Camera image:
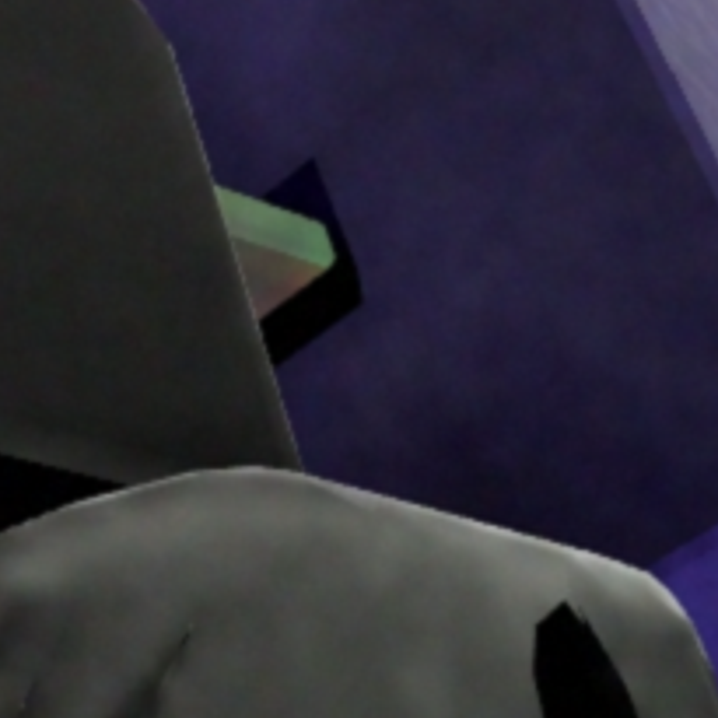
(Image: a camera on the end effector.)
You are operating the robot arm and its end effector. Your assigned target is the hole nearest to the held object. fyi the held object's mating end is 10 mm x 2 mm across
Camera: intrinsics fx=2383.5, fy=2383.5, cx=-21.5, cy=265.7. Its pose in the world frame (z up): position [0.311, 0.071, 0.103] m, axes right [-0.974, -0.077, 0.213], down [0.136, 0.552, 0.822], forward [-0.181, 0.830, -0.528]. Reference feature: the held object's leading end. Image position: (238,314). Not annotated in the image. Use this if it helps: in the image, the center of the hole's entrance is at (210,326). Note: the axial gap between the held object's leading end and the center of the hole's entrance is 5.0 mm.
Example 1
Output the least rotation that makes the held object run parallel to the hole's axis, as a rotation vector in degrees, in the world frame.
[0, 0, -1]

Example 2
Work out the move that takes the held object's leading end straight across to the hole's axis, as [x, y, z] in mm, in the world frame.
[3.0, 4.0, -3.7]

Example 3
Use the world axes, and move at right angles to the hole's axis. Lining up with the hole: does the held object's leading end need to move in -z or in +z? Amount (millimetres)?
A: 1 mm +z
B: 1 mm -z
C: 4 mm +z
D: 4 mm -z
D

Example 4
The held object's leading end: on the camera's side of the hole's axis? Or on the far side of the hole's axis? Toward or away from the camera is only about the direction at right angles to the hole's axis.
Camera's side

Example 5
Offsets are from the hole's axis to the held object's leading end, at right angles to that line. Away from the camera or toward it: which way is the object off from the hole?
toward

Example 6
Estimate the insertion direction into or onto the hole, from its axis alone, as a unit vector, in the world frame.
[-0.80, 0.60, 0.00]
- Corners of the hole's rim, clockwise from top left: (69,351), (313,156), (369,298), (111,489)
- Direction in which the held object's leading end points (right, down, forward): [0.74, 0.22, 0.63]
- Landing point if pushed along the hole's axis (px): (321,341)
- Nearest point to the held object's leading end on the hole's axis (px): (127,300)
